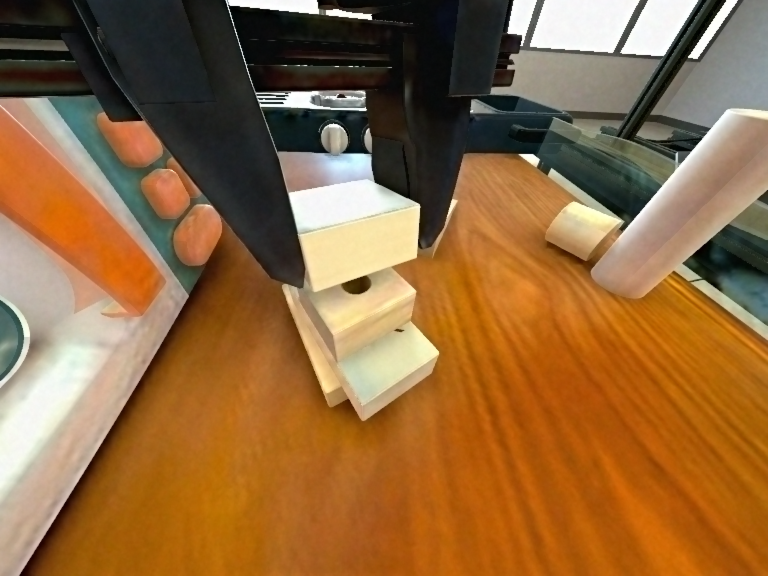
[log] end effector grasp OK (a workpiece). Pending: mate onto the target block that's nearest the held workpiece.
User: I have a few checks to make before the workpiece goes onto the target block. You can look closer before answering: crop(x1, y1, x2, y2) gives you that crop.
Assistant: crop(240, 190, 450, 400)
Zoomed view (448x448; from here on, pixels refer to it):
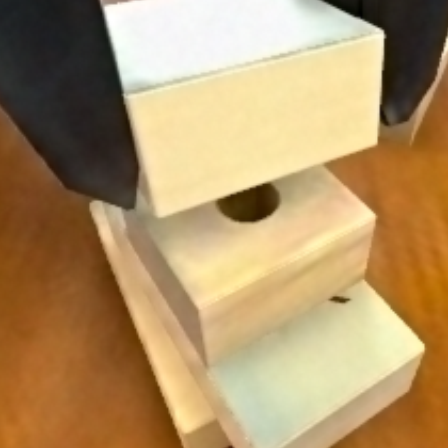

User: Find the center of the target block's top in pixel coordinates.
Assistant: (243, 197)

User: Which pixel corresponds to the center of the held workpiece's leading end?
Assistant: (230, 130)

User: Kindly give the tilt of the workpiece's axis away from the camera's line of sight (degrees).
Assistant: 61

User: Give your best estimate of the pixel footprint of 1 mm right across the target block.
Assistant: 6.6

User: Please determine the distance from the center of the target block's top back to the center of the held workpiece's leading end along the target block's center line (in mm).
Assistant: 11.0

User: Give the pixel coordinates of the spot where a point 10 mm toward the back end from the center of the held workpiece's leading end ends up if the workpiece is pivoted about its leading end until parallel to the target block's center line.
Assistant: (226, 67)

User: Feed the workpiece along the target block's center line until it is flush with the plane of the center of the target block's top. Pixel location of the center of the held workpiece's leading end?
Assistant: (233, 186)

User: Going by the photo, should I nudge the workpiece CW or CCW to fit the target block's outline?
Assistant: Nudge it 6° CCW.

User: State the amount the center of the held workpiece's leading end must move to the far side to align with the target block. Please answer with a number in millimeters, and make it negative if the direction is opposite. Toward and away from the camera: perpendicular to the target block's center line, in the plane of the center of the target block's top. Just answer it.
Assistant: -2.4

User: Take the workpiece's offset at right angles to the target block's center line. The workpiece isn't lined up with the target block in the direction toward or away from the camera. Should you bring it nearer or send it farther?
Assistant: Nearer

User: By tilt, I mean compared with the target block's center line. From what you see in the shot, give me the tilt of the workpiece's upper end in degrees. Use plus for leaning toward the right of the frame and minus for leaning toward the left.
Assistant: -3°

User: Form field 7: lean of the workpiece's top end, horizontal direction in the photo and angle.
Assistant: Left, 3°

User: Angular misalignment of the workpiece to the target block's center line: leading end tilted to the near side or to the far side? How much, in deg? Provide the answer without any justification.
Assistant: 8° to the near side

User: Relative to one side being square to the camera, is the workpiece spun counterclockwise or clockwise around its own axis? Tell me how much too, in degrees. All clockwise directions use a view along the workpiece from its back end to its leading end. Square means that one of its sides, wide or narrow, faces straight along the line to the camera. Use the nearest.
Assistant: 20° counterclockwise
